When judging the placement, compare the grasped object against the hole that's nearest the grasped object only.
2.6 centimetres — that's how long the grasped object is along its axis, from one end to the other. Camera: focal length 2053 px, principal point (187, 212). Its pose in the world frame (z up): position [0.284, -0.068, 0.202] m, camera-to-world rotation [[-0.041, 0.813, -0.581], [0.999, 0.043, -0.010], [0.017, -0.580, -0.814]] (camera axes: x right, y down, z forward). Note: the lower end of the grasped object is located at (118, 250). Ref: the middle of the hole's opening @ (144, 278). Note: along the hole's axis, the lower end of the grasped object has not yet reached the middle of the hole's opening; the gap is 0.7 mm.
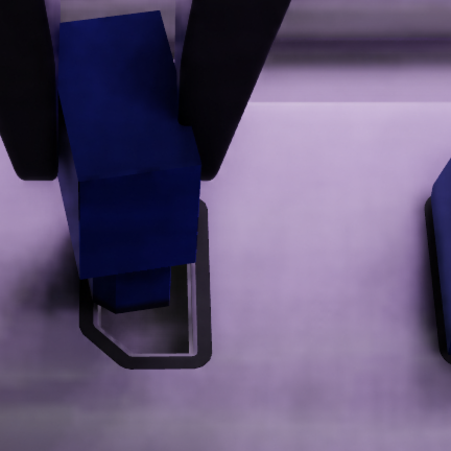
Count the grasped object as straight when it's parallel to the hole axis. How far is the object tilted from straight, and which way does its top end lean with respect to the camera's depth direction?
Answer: 3 degrees, top end away from the camera

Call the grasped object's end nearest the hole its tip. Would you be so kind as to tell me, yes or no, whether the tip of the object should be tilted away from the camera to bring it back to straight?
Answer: Yes

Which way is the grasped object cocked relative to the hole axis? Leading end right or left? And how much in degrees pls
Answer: 1° left

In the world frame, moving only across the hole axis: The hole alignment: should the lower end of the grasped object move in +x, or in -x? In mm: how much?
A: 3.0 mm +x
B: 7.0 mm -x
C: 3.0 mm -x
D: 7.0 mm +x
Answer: A

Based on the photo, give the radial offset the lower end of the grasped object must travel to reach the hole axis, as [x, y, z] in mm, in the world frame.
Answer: [3.0, 3.0, 0.0]

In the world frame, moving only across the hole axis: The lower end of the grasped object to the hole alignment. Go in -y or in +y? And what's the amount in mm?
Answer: 3.0 mm +y

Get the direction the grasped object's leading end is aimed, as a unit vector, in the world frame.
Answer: [0.05, -0.01, -1.00]

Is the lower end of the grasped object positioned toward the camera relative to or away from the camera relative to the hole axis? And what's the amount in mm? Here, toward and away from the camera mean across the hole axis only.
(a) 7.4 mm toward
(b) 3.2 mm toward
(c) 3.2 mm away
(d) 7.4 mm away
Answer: c

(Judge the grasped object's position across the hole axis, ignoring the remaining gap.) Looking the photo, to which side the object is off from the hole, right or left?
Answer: Left
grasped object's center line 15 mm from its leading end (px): (119, 163)
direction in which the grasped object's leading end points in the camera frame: [-0.03, 0.62, 0.78]
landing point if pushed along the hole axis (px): (118, 254)
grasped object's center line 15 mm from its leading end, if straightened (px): (117, 169)
